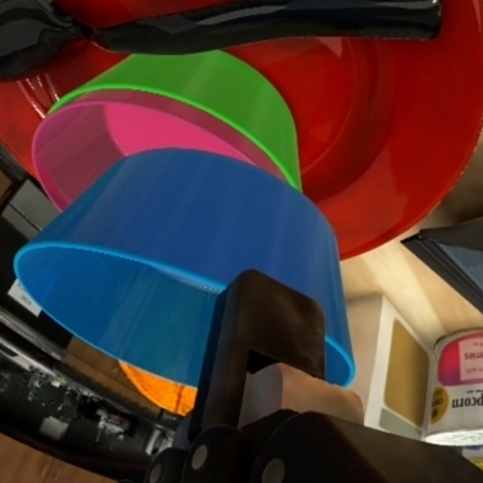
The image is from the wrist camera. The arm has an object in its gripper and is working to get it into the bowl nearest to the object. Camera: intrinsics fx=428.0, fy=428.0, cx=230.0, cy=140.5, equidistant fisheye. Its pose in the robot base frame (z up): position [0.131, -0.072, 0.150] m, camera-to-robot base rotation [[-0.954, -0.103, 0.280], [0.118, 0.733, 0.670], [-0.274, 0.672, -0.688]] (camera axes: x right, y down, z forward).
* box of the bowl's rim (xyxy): [36, 103, 294, 285]
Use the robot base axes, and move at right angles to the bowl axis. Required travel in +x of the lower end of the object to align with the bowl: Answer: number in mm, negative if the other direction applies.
26.4
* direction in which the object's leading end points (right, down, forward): [0.26, -0.67, 0.69]
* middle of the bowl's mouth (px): (155, 213)
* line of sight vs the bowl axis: 60°
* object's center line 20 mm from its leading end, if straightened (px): (197, 276)
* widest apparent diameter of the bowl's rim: 278 px
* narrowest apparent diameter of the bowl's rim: 150 px
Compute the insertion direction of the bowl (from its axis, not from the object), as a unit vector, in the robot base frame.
[0.00, 0.00, -1.00]
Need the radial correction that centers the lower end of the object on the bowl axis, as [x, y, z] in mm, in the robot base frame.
[26.4, -1.5, 0.0]
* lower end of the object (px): (214, 233)
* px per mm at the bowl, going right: 2.4
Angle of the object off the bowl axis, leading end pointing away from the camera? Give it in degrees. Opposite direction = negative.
1
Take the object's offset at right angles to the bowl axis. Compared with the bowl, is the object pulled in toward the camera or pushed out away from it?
Pulled in
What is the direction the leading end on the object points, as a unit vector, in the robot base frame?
[0.02, 0.00, -1.00]
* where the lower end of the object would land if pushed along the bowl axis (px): (216, 226)
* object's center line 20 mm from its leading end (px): (198, 276)
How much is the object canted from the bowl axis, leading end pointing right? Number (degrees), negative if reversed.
-1
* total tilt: 1°
